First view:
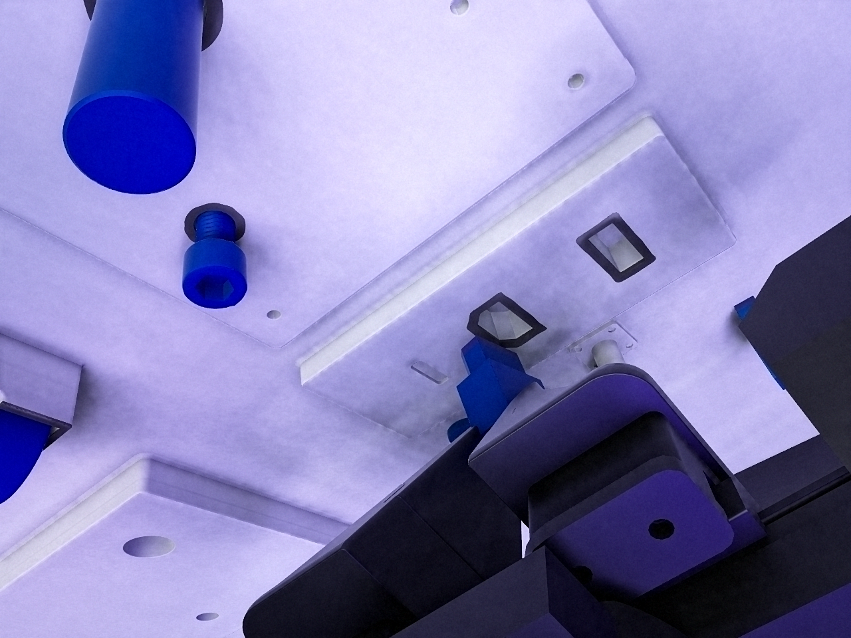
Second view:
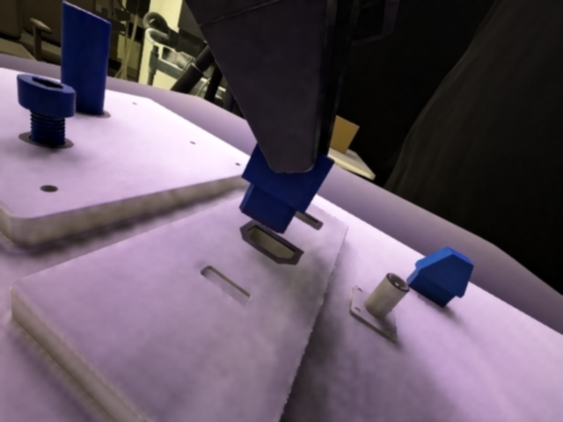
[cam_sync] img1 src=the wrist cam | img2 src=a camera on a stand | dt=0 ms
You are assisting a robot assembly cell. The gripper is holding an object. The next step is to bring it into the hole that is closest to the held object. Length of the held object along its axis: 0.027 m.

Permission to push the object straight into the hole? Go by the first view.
Not yet. Swing the object's tail end 5° to the left, pivoting on its leading end. Shift the object 7 mm to the right and 2 mm away from the viewer. Then guide it straight in.
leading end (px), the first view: (486, 353)
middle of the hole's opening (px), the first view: (503, 325)
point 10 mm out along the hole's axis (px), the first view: (512, 353)
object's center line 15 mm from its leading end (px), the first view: (505, 397)
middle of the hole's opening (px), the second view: (270, 242)
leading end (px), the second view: (262, 219)
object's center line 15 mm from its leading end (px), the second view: (284, 178)
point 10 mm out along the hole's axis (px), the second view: (281, 220)
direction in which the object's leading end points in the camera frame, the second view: [-0.46, 0.83, 0.33]
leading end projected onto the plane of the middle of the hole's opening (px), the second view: (252, 240)
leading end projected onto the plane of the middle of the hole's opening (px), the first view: (479, 327)
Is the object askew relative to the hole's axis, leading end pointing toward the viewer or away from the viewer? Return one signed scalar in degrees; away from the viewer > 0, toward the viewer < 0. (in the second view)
-4
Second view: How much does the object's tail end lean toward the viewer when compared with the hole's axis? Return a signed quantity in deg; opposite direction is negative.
-4
